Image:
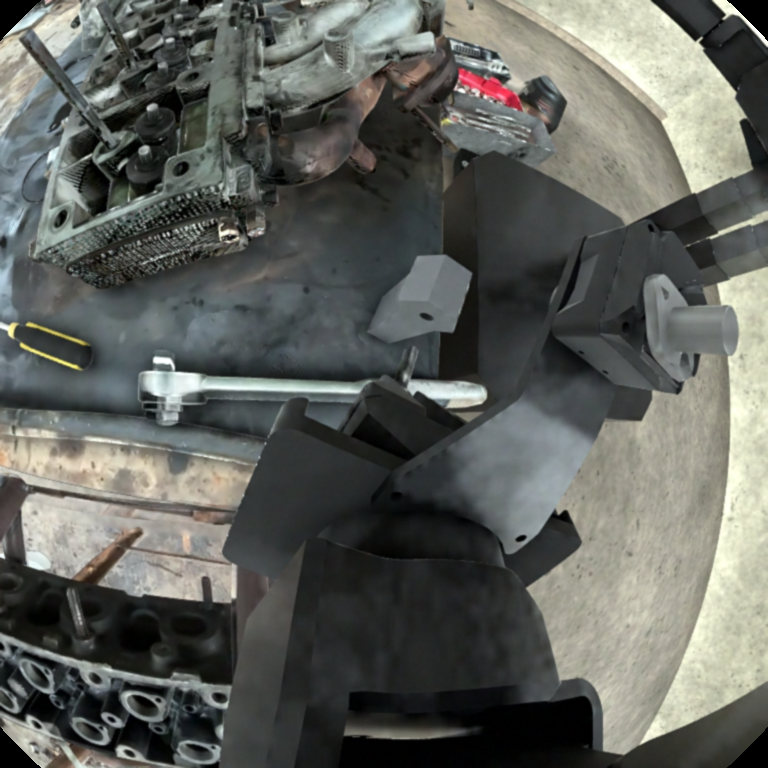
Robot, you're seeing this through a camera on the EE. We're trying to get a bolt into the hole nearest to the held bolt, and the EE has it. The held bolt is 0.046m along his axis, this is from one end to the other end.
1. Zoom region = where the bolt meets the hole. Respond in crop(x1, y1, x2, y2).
crop(360, 300, 480, 420)
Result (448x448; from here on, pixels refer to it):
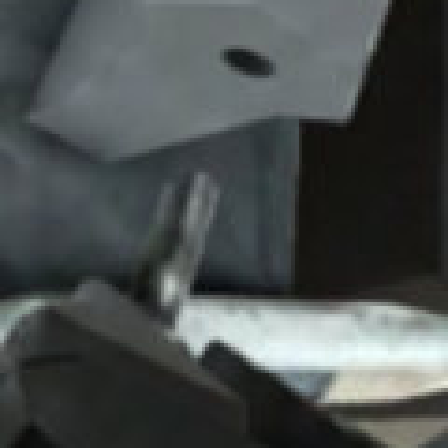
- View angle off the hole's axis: 66 deg
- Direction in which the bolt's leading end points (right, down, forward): [0.26, -0.75, 0.60]
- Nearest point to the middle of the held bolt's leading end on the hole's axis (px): (206, 169)
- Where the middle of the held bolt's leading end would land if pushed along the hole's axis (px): (232, 84)
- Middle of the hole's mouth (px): (248, 63)
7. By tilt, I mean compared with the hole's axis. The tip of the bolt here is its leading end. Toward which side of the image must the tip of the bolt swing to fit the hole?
Right
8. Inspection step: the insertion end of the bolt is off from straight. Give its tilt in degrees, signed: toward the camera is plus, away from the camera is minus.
-25°
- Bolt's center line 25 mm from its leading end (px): (154, 308)
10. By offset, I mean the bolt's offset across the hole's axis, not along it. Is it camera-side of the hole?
No.
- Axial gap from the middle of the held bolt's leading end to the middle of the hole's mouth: 19 mm
